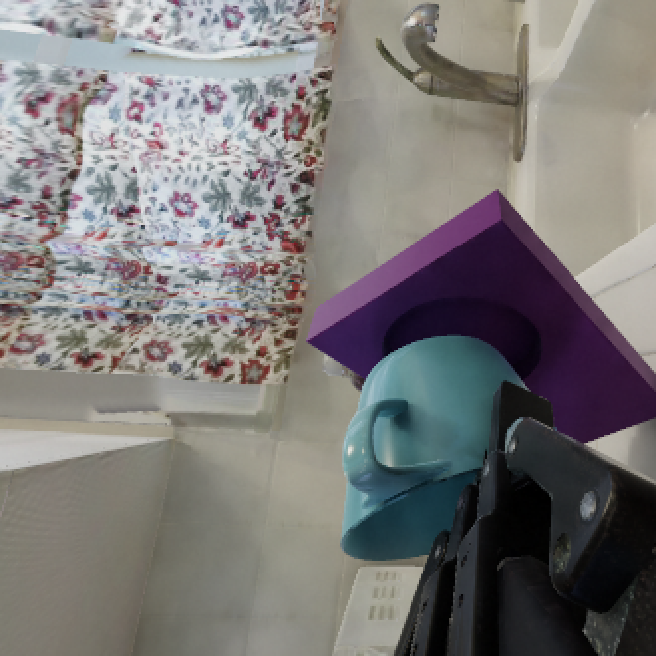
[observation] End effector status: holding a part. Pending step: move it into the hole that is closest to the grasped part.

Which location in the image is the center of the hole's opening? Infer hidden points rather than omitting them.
(462, 353)
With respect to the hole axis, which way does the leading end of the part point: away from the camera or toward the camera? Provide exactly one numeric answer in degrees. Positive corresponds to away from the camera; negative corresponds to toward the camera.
-7
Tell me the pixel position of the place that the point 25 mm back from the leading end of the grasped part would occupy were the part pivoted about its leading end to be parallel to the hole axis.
(430, 419)
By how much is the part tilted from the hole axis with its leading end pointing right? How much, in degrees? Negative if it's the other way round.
-14
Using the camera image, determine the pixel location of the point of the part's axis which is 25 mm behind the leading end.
(444, 420)
